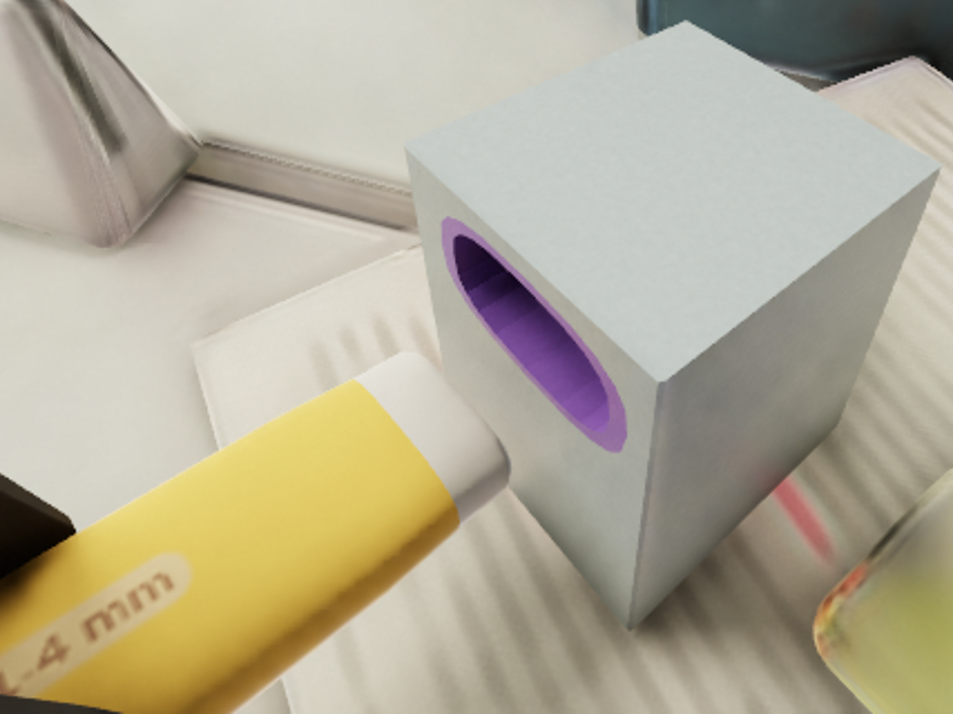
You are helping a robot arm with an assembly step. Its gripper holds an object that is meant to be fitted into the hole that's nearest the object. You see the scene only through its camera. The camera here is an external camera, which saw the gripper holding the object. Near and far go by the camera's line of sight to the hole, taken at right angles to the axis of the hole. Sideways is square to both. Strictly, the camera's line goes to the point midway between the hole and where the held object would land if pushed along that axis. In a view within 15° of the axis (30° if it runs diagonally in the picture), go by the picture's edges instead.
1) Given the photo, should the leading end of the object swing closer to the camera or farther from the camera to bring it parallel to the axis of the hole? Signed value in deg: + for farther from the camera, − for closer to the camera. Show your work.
Leading end at (460, 412)
50 mm back along its center line: (57, 685)
If it were straight, that would be at (62, 679)
The difference has a component of 9.5 px closer to the camera
At about 2.48 px/mm, that's 9.5 / 2.48 = 3.8 mm
Its tail end leans asin(3.8 / 50) = 4° that way, so its leading end points farther from the camera
So: -4
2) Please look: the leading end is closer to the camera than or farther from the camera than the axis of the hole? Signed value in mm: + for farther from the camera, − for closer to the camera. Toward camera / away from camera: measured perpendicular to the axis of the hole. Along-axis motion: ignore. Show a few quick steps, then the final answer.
Leading end at (460, 412), hole at (525, 329)
Gap along the axis ≈ 7.6 mm
Pushed straight in, it lands at (504, 382)
Its miss has a component of 45.1 px farther from the camera
Scale that way ≈ 2.4 px/mm
Offset = 45.1 / 2.4 = 18.8 mm
So: 18.8
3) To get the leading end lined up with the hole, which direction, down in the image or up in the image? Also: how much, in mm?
Up, 4.5 mm
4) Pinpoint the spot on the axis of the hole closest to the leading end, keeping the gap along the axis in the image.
(475, 361)
